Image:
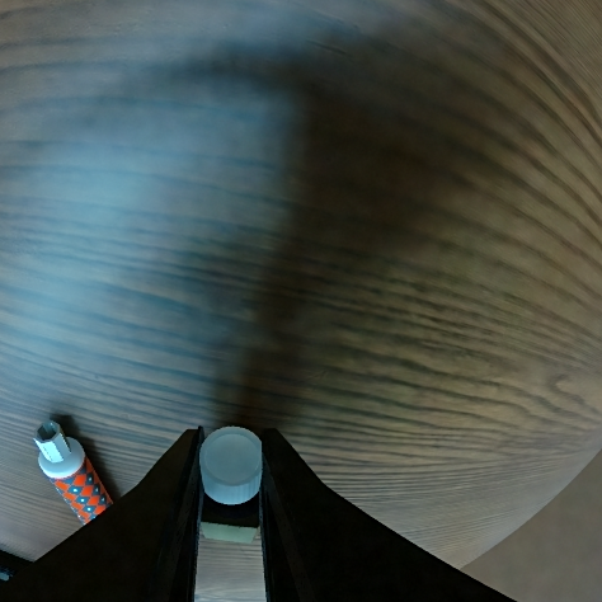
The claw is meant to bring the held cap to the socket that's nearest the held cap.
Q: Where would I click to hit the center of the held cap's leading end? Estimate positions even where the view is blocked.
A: (231, 474)
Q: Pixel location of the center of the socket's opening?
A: (234, 481)
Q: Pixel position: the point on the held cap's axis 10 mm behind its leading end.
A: (232, 464)
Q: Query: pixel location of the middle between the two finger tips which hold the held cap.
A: (230, 446)
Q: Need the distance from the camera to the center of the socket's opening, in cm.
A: 10.5 cm
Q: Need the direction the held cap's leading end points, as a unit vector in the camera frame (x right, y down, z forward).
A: [0.04, 0.69, 0.72]
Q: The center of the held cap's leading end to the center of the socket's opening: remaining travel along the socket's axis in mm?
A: 6.0 mm
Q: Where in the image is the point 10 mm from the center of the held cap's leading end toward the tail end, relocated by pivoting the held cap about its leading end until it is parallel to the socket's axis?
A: (232, 461)
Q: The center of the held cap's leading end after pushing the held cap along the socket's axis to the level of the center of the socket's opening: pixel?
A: (231, 481)
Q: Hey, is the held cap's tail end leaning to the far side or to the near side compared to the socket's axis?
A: near side
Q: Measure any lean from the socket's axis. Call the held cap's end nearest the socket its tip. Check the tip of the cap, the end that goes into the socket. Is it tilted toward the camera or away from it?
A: Away from it
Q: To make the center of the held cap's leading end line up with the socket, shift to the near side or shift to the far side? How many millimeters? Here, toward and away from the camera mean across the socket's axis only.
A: near side, 0.2 mm
